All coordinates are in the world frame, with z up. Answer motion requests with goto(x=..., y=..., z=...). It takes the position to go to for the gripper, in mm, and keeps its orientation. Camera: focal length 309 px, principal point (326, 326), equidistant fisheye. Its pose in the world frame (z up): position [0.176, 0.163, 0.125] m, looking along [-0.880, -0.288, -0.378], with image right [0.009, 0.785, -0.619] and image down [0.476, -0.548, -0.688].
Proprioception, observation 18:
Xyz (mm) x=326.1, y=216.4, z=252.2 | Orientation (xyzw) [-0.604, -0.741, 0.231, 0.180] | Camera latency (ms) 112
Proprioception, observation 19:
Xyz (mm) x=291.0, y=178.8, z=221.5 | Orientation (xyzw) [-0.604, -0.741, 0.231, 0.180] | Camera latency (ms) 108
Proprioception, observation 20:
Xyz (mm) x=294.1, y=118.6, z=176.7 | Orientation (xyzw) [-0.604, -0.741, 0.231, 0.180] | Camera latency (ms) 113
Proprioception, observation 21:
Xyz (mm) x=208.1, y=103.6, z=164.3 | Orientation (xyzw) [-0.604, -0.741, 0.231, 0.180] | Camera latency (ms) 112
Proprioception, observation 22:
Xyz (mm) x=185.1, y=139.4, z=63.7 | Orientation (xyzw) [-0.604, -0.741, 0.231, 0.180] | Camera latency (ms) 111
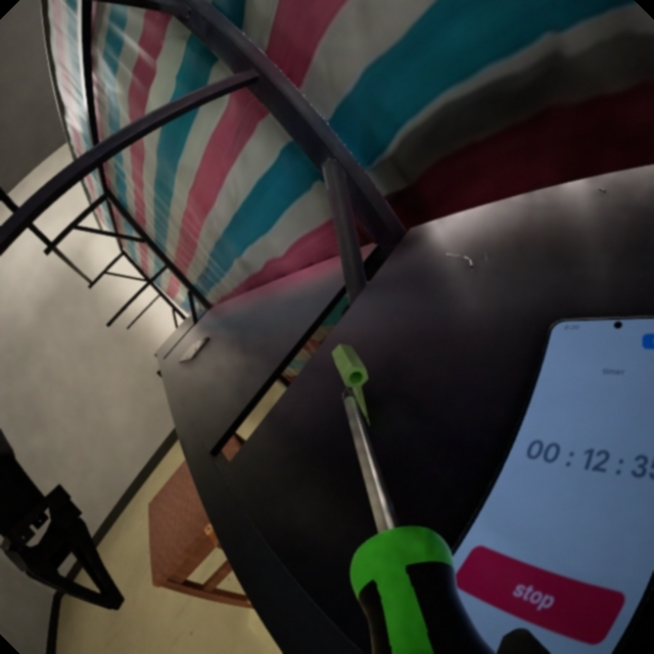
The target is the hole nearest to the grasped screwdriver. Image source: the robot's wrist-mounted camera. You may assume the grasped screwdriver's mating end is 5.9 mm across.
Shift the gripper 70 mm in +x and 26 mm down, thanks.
goto(x=255.1, y=139.4, z=37.7)
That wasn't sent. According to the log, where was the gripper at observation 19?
x=291.0, y=178.8, z=221.5
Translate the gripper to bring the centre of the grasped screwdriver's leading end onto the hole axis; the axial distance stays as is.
goto(x=183.2, y=147.4, z=64.9)
